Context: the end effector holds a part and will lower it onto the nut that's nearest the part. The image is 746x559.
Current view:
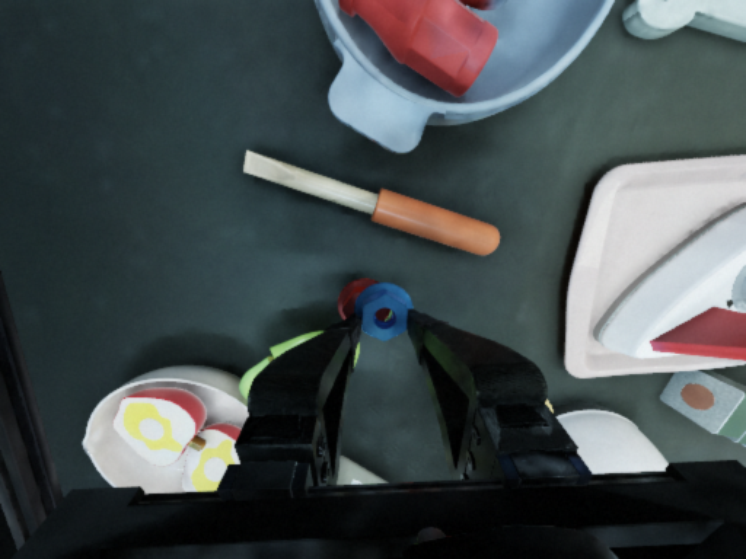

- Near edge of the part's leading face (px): [379, 282]
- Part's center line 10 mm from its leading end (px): [384, 316]

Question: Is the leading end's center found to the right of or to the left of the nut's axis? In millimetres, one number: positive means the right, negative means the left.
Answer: 11

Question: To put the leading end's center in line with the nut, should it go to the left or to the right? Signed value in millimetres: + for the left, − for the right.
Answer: 11
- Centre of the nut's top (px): [365, 311]

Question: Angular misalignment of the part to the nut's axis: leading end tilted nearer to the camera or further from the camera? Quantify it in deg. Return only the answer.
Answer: Further, 4°

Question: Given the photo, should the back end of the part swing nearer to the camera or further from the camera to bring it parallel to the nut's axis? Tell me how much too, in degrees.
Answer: Further, 4°
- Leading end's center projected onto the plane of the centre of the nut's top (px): [383, 309]
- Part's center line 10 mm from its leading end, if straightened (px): [385, 317]
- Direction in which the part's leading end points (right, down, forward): [-0.01, -0.22, 0.98]

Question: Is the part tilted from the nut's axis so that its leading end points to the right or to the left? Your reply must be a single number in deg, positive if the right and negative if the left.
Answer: 2

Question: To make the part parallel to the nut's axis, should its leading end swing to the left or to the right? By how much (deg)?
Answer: Left, 2°
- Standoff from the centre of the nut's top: 1 mm
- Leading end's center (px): [383, 310]
